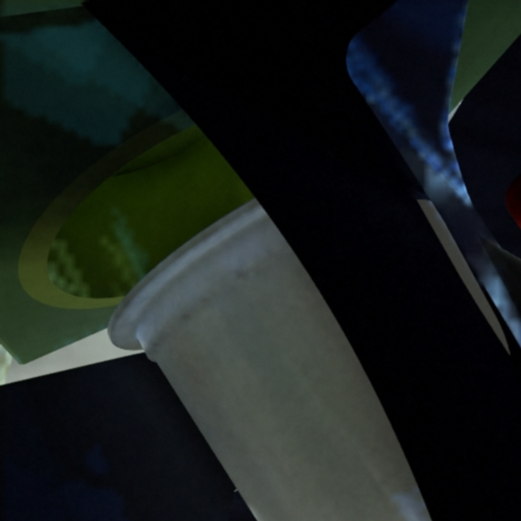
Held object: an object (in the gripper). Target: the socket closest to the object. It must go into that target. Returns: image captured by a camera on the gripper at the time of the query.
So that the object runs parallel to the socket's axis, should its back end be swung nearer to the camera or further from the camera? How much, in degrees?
0°
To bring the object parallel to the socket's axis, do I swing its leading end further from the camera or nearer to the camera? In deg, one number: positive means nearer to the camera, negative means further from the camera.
0
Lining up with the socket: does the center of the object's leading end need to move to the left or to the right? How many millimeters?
Left, 5.3 mm
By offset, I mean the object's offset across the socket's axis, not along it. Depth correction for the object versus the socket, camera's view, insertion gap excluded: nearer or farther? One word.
farther
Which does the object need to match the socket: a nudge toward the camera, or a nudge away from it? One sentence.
It needs a nudge away from the camera.
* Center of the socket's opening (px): (214, 214)
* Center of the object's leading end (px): (280, 257)
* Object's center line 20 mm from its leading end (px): (351, 380)
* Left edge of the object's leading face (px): (126, 346)
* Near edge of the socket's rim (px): (161, 140)
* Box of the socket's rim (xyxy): [48, 96, 352, 298]
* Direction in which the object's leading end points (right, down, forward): [-0.49, -0.85, 0.16]
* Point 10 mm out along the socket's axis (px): (244, 266)
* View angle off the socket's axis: 68°
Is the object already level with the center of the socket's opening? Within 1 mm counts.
No
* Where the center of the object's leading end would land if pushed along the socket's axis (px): (236, 183)
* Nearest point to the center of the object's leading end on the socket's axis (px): (254, 283)
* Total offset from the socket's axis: 8.4 mm
